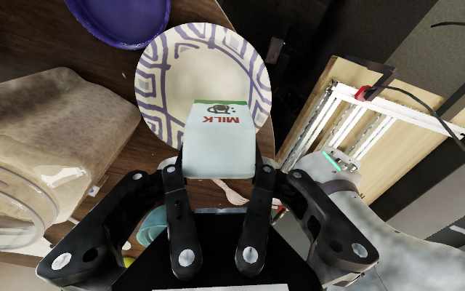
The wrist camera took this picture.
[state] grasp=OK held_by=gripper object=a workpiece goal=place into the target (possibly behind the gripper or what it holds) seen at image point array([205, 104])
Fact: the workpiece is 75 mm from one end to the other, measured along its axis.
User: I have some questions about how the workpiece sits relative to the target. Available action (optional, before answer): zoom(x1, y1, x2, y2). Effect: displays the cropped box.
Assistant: zoom(90, 0, 310, 220)
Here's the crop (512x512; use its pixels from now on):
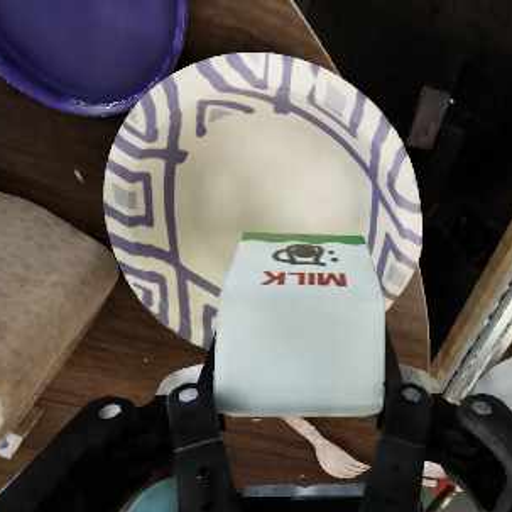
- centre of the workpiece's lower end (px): (303, 286)
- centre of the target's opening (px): (268, 243)
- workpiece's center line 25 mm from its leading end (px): (302, 316)
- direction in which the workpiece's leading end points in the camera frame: [-0.05, -0.58, 0.81]
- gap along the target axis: 27.2 mm
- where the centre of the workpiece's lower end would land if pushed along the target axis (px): (303, 261)

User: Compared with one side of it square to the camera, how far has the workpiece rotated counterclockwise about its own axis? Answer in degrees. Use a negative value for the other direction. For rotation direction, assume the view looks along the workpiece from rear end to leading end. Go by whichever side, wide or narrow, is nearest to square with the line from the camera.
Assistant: -0.9

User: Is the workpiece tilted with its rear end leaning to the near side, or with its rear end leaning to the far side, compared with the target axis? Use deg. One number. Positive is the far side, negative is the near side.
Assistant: 0.5

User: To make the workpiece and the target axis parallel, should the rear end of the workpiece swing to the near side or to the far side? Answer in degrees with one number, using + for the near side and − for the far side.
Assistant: 0.5

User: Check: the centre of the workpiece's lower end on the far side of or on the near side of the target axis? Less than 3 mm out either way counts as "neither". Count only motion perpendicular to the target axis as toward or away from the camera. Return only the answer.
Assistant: far side

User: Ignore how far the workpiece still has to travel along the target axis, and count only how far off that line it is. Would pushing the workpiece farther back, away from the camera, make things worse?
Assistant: Yes
